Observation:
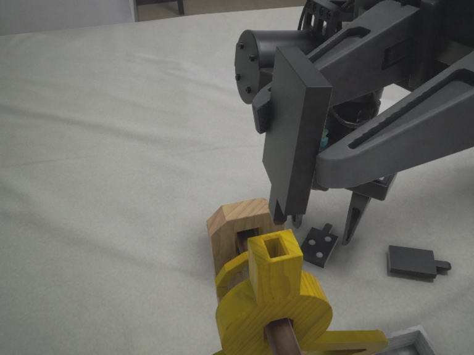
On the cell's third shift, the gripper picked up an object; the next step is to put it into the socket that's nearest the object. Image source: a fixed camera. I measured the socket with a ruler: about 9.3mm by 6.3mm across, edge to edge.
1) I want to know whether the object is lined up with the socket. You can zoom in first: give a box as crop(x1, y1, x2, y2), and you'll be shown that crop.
crop(190, 120, 360, 290)
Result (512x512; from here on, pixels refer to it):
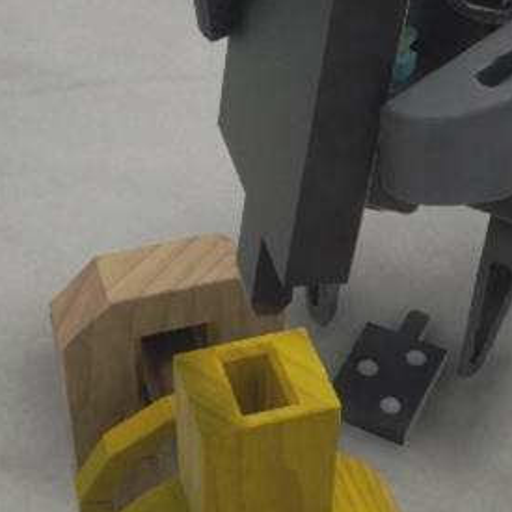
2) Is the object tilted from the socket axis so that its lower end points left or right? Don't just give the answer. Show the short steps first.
Lower end at (260, 299)
30 mm back along its center line: (296, 83)
If it were straight, that would be at (264, 94)
The difference has a component of 32.0 px right
At about 9.78 px/mm, that's 32.0 / 9.78 = 3.3 mm
Its tail end leans asin(3.3 / 30) = 6° that way, so its lower end points left
So: left
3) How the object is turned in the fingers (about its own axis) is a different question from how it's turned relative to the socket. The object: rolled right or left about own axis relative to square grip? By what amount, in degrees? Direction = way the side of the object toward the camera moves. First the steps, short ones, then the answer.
Across its lower end, its midline runs from (244, 300) to (277, 298)
Square in the fingers, that would run from (246, 304) to (274, 294)
So it's rolled about 21° left
So: left, 21 degrees
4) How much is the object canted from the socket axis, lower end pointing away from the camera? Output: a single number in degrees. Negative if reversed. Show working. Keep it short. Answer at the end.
Lower end at (260, 299)
30 mm back along its center line: (296, 83)
If it were straight, that would be at (264, 94)
The difference has a component of 13.2 px away from the camera
At about 5.71 px/mm, that's 13.2 / 5.71 = 2.3 mm
Its tail end leans asin(2.3 / 30) = 4° that way, so its lower end points towards the camera
So: -4
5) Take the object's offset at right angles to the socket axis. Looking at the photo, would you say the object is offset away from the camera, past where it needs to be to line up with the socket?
No
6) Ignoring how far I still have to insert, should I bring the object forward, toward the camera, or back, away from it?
I should bring it back.
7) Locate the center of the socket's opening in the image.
(255, 378)
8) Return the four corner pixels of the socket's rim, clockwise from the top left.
(217, 355), (269, 344), (294, 402), (240, 414)
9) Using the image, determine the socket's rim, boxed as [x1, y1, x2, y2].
[217, 344, 294, 414]
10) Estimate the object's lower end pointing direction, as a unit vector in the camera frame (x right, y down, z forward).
[-0.07, 0.81, 0.58]
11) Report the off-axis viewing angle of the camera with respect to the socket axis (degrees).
41 degrees
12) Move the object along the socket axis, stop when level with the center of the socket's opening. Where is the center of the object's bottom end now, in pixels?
(259, 387)
